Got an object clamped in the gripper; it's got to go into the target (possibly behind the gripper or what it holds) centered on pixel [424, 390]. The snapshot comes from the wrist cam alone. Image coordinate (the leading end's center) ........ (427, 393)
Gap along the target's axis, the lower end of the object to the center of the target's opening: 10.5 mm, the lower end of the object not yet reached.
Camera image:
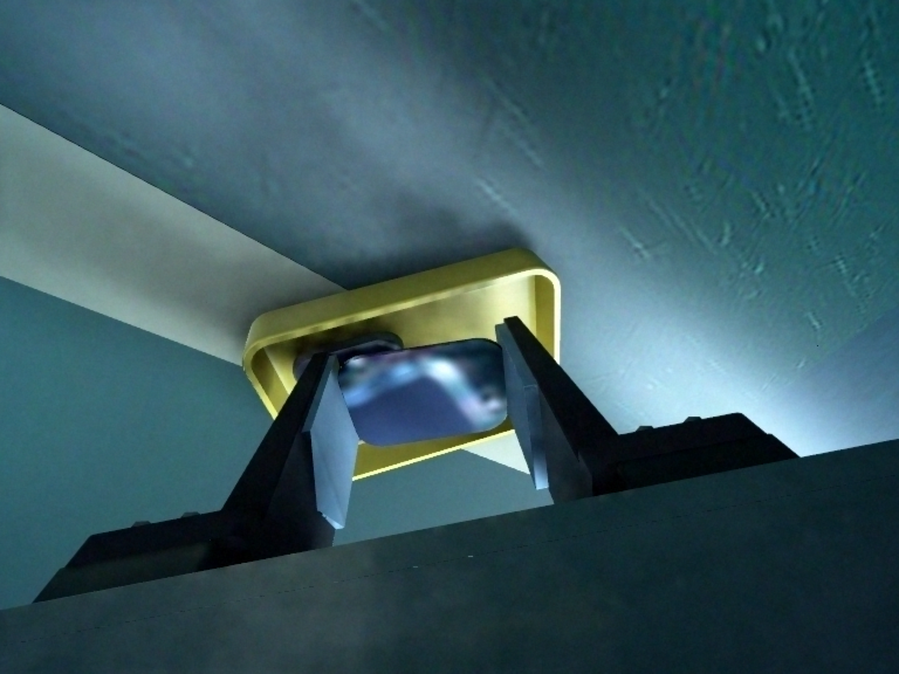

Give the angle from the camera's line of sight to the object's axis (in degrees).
46°
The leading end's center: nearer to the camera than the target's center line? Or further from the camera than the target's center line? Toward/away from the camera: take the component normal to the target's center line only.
nearer
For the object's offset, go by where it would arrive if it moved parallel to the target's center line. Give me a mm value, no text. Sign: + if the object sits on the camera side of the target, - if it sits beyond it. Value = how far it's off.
9.1
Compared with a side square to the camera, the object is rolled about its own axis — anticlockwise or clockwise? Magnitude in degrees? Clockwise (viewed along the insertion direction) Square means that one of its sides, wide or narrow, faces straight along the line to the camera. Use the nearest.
anticlockwise, 4°
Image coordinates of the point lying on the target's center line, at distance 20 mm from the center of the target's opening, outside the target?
(438, 437)
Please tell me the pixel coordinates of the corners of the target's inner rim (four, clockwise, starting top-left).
(240, 351), (554, 267), (554, 417), (320, 487)
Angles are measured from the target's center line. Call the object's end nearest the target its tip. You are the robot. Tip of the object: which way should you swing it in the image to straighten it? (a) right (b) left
b
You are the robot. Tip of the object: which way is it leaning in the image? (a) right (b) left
a
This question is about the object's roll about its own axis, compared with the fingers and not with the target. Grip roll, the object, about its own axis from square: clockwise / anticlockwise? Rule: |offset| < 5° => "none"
none
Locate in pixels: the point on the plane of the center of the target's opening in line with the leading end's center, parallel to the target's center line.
(420, 369)
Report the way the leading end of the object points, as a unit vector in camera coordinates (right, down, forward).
[-0.11, -0.62, 0.77]
